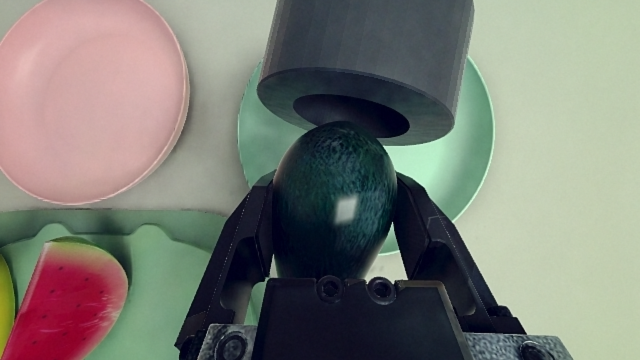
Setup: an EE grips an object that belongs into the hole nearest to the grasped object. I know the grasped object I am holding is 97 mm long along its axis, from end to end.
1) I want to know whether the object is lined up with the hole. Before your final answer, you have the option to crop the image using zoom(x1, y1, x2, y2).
zoom(180, 10, 520, 350)
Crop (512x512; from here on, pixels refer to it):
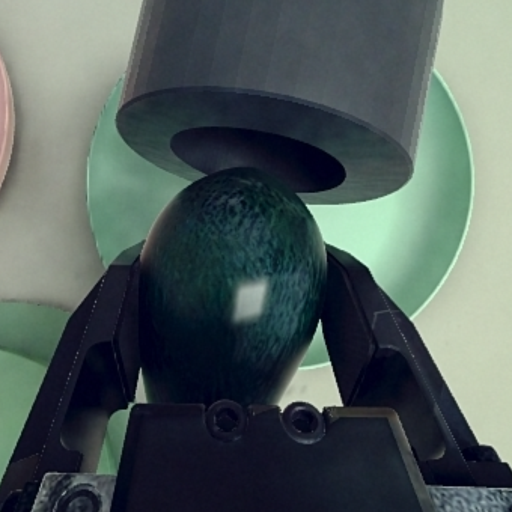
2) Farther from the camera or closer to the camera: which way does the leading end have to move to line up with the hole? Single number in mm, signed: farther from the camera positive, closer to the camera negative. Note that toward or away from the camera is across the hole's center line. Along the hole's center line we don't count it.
5.3
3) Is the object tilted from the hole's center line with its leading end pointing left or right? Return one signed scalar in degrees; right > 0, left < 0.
0
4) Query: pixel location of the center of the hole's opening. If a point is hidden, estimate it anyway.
(255, 166)
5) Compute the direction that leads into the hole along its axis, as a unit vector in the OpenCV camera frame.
[0.21, -0.98, 0.05]
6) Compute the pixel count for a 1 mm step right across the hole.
3.0
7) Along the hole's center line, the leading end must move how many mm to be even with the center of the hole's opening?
2.9 mm
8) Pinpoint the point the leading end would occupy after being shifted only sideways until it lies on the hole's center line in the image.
(253, 174)
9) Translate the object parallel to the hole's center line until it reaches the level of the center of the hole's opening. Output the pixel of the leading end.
(255, 160)
